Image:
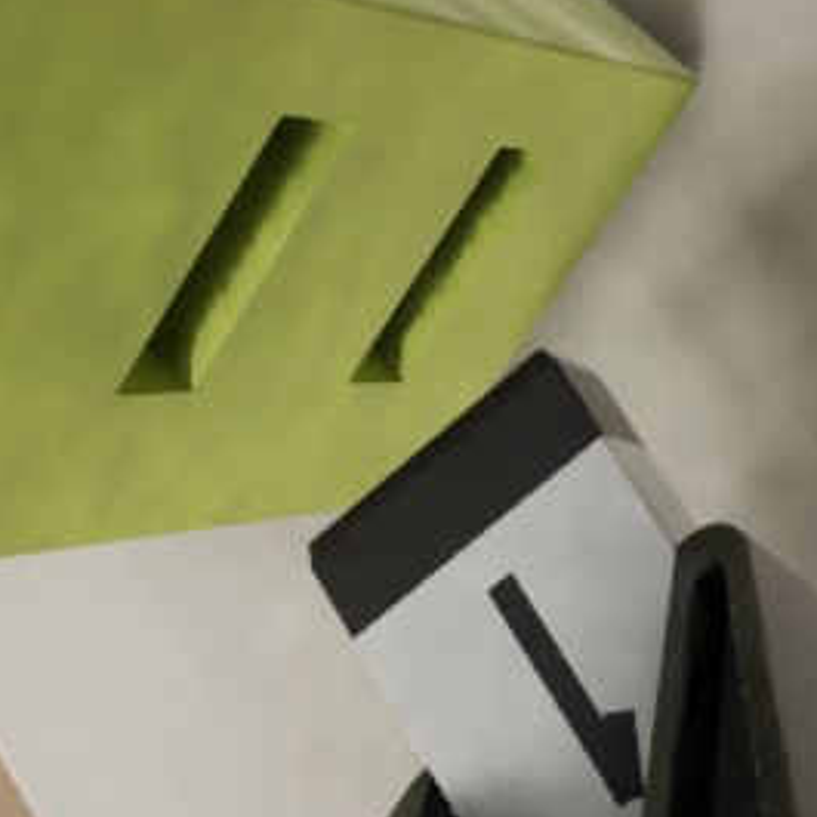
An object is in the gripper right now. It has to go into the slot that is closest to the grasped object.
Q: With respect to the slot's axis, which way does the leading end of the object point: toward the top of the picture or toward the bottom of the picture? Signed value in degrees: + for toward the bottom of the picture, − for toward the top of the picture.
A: -13
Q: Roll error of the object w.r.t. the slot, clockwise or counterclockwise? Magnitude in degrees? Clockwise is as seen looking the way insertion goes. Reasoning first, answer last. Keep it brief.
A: Across its leading end, its midline runs from (325, 550) to (563, 349)
Matched to the slot, that would run from (339, 551) to (550, 346)
So it's rolled about 9° clockwise
Answer: 9° clockwise
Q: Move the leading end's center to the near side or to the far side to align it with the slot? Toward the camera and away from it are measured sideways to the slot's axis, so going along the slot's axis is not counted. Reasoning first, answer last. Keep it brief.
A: Leading end at (441, 452), slot at (234, 261)
Gap along the axis ≈ 25.9 mm
Pushed straight in, it lands at (226, 244)
Its miss has a component of 18.5 px to the near side
Scale that way ≈ 6.24 px/mm
Offset = 18.5 / 6.24 = 3.0 mm
Answer: Far side
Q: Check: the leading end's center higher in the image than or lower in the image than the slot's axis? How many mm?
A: 0.5 mm higher
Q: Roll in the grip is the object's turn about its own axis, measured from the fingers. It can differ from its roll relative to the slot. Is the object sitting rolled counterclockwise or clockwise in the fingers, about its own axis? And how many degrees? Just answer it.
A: 7° clockwise
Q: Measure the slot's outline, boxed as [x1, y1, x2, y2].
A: [114, 114, 356, 395]
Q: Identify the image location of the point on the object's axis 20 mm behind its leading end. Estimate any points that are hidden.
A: (571, 661)
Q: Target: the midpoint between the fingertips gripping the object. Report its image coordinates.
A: (604, 695)
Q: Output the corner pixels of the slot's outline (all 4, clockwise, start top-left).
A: (282, 114), (356, 125), (192, 391), (114, 395)
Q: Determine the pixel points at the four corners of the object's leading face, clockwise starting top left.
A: (298, 546), (540, 340), (585, 357), (351, 553)
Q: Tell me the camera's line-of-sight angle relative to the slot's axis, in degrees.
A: 61
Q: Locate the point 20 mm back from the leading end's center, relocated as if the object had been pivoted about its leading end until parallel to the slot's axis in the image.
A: (619, 624)
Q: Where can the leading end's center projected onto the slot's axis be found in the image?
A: (446, 467)
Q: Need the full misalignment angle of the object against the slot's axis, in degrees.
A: 13
